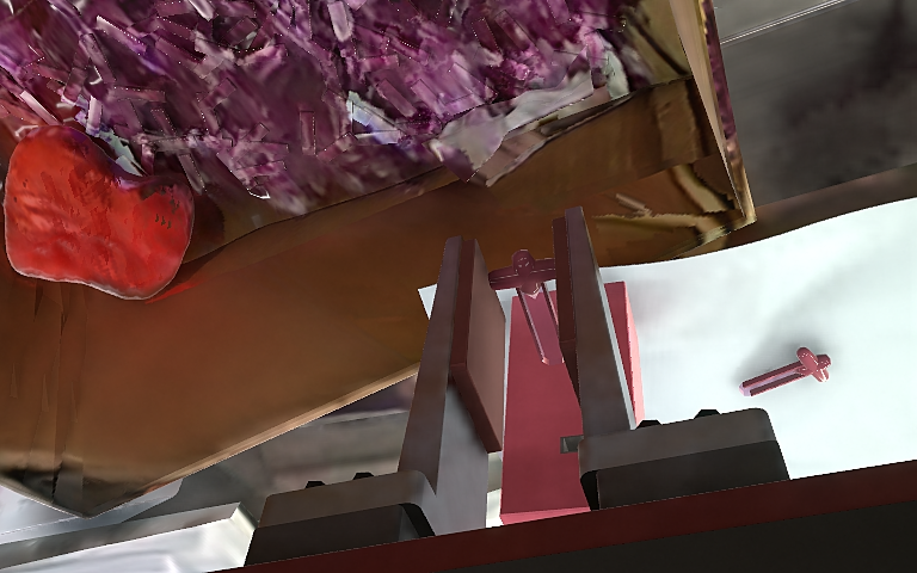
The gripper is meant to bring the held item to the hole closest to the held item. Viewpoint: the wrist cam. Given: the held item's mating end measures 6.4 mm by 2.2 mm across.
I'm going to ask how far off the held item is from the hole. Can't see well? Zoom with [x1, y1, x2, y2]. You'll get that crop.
[470, 280, 720, 530]
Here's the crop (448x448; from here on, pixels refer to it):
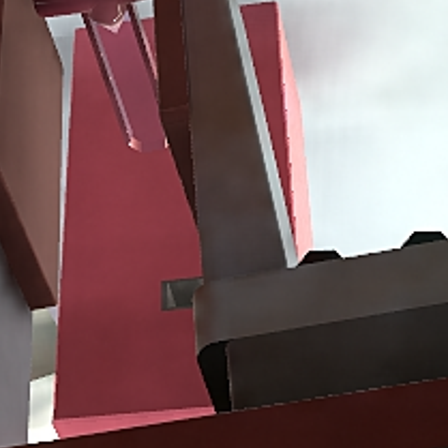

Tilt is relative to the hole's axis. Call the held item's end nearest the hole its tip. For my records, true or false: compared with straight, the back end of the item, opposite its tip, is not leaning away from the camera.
False

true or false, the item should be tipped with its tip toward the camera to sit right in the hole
false

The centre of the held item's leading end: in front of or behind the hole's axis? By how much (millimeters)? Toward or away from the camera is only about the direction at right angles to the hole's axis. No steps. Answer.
in front, 2 mm

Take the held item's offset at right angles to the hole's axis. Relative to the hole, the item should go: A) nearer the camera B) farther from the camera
B
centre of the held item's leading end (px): x=153, y=145
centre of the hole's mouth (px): x=196, y=292
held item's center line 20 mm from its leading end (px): x=113, y=23
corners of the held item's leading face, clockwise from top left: x=133, y=144, x=174, y=137, x=174, y=147, x=132, y=154
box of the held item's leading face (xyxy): [132, 137, 174, 154]
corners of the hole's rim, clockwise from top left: x=167, y=283, x=225, y=276, x=226, y=301, x=168, y=307
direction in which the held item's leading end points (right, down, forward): [0.31, 0.80, 0.52]
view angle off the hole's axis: 37°
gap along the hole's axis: 35 mm
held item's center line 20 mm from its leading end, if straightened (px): x=118, y=39
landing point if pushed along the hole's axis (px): x=204, y=300
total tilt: 9°
